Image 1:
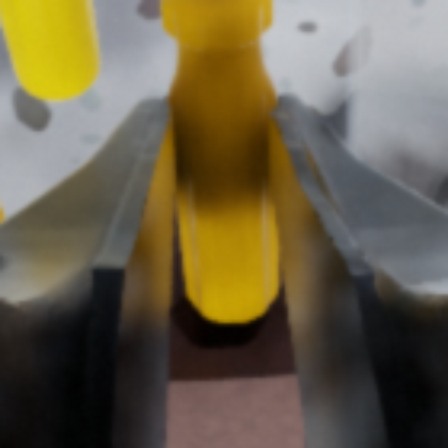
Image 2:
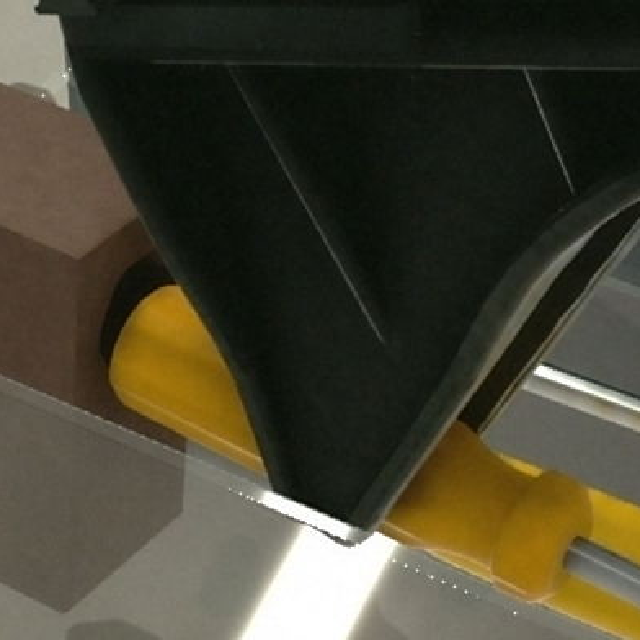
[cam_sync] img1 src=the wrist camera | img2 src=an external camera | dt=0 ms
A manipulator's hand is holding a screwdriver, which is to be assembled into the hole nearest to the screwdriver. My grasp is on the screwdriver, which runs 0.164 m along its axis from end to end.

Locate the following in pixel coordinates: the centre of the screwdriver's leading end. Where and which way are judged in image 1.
(233, 295)

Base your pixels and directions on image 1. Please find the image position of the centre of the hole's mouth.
(220, 312)

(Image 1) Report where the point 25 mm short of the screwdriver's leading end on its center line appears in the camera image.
(227, 200)

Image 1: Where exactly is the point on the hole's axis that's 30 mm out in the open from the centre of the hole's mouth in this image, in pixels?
(212, 203)

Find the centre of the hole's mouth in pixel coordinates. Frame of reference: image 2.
(139, 311)

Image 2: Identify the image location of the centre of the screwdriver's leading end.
(140, 339)

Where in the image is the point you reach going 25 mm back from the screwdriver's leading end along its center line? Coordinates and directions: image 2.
(291, 414)

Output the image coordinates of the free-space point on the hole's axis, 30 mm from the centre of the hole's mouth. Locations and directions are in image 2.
(322, 391)

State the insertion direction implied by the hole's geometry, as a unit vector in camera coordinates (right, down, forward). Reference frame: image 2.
[-0.82, -0.36, 0.44]

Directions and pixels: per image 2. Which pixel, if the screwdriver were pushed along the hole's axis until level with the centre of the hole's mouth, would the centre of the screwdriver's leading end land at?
(127, 334)

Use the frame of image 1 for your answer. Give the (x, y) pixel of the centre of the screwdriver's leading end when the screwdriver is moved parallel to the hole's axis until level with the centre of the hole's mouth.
(233, 302)

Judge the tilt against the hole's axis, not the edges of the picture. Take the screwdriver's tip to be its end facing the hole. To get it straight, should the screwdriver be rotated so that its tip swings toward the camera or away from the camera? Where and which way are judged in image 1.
Away from the camera

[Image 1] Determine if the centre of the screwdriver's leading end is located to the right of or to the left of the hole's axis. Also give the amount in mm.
2.6 mm right

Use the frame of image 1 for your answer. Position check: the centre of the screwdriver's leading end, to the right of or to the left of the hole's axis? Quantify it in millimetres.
2.6 mm right

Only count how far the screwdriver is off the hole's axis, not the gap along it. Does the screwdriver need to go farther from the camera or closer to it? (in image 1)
Closer to the camera, by 2.4 mm.

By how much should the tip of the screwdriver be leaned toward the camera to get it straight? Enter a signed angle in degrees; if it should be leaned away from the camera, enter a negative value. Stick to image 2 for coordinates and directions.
-2°

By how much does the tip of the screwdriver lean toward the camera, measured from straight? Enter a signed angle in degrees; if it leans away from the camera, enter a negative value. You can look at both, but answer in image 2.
2°

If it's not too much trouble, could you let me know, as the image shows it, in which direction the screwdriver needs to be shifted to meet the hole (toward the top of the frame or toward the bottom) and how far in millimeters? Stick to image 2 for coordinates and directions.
Toward the top of the frame, 3.5 mm

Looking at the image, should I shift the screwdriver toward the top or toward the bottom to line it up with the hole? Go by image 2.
Shift it toward the top of the image.
